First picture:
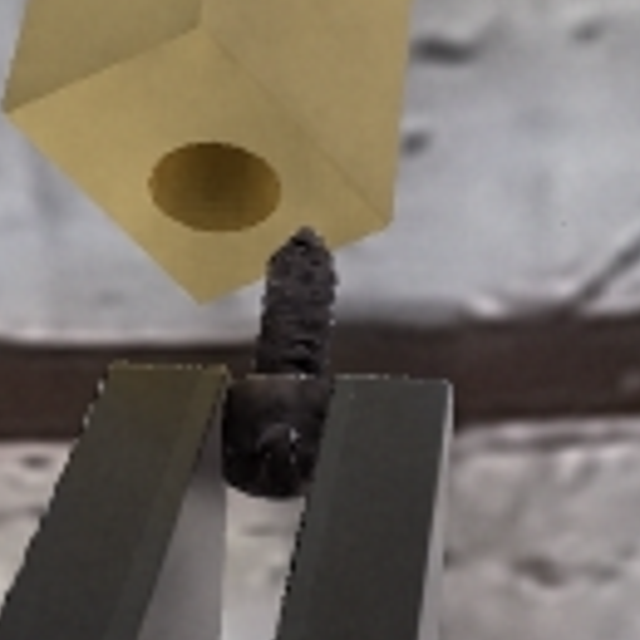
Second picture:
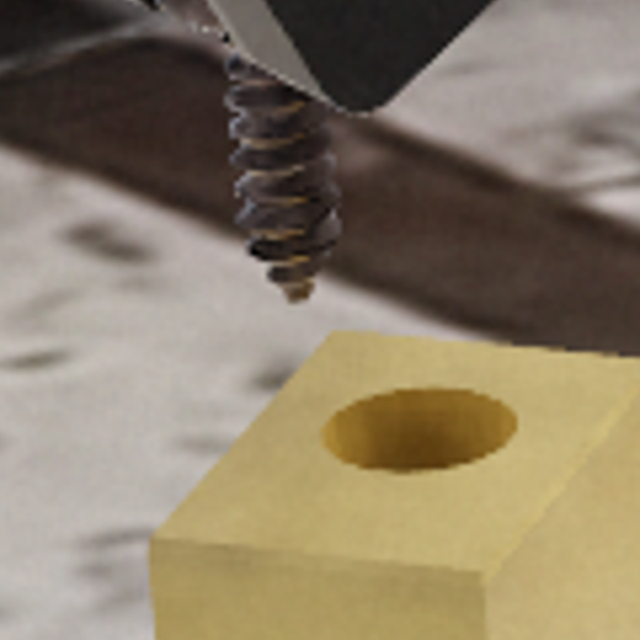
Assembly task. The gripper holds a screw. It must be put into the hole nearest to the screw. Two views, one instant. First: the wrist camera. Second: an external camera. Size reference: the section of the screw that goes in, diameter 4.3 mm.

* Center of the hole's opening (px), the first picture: (215, 188)
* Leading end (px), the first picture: (305, 233)
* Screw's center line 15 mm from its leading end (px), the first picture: (278, 439)
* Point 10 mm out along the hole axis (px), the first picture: (194, 317)
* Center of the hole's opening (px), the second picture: (419, 429)
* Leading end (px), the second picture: (299, 296)
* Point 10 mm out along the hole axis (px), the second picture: (402, 213)
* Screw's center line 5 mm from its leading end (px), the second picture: (289, 189)
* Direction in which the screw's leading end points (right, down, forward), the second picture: [0.04, 0.89, 0.45]
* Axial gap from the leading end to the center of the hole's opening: 5 mm
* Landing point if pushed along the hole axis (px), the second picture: (307, 395)
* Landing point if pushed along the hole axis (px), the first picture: (312, 174)

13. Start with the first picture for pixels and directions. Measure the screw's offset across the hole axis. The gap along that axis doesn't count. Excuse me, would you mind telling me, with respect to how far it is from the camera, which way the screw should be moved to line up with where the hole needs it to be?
Farther from the camera

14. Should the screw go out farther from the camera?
Yes
